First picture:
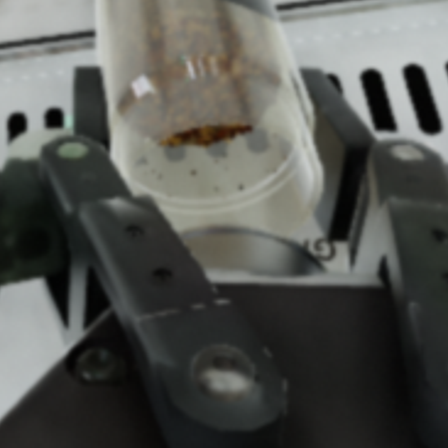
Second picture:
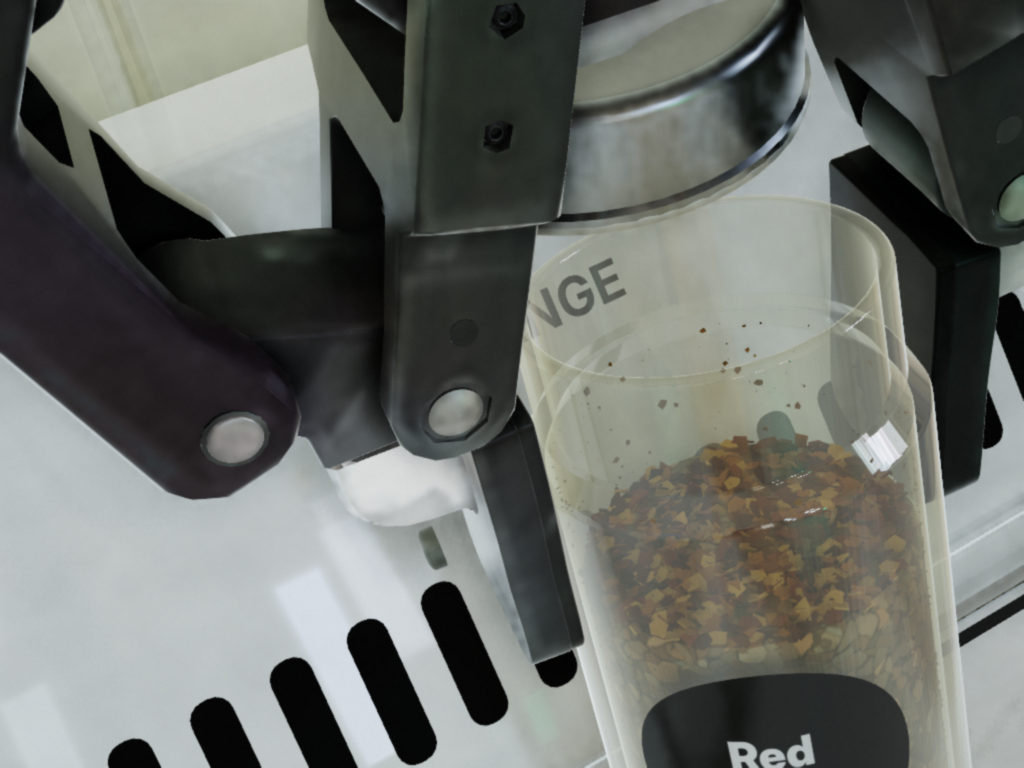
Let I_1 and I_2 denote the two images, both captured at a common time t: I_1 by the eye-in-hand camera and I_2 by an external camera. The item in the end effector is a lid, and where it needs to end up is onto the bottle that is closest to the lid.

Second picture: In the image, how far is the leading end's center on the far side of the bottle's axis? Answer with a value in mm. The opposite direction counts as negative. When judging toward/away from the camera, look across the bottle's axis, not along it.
+19.2

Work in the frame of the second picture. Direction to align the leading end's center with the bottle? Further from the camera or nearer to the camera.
nearer

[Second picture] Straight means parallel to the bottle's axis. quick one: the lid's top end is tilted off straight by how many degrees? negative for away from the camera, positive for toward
+14°

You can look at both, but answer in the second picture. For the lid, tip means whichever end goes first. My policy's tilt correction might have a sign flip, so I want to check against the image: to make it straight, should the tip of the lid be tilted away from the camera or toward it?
The tip should be tilted toward the camera.

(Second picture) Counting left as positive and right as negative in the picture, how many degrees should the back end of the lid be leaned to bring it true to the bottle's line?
4°

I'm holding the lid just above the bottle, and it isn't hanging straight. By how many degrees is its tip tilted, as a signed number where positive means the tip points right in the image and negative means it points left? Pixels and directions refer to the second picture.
-4°
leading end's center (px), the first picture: (216,323)
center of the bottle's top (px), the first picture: (216,195)
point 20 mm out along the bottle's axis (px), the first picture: (234,284)
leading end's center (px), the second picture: (594,101)
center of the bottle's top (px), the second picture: (696,280)
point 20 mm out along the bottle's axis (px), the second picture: (661,94)
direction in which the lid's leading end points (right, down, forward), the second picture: [0.15, 0.70, 0.70]
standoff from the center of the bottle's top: 13.8 mm
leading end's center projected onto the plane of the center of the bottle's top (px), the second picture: (619,216)
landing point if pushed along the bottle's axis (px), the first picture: (207,263)
